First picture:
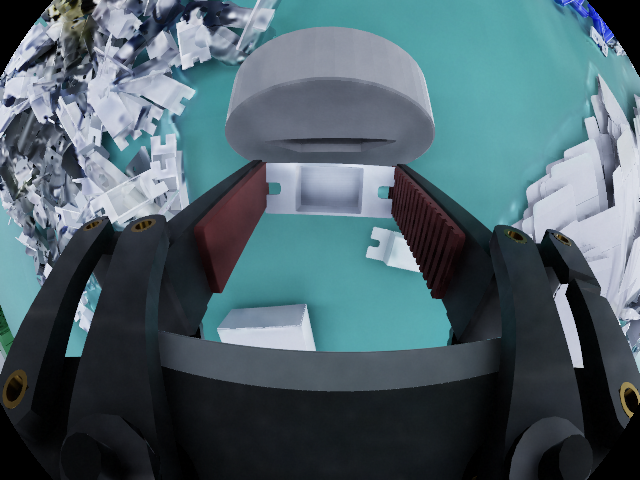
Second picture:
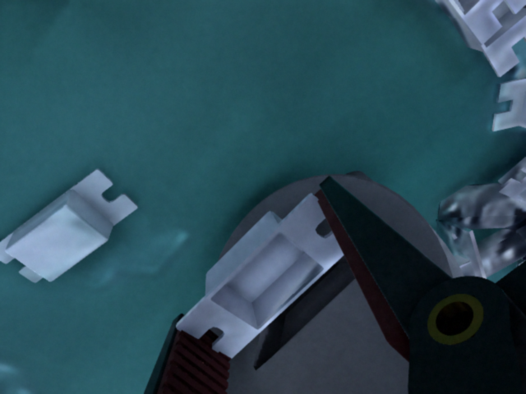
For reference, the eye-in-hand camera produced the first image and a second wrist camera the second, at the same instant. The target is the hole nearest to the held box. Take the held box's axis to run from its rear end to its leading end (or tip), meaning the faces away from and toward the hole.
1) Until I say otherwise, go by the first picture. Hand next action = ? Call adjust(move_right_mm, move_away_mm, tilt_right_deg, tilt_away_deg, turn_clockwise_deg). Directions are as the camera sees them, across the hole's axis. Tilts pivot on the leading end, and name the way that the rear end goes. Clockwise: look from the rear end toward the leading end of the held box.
adjust(-0.1, -1.8, 1, -25, 0)
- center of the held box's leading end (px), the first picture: (330, 162)
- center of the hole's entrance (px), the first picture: (330, 145)
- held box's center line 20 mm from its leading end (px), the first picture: (329, 202)
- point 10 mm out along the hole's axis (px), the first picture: (329, 164)
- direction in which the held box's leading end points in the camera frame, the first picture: [0.02, -0.93, -0.37]
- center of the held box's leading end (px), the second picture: (288, 289)
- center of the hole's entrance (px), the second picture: (303, 298)
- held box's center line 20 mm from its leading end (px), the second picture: (248, 258)
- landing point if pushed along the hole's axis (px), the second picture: (301, 294)
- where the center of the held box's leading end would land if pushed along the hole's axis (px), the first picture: (330, 146)
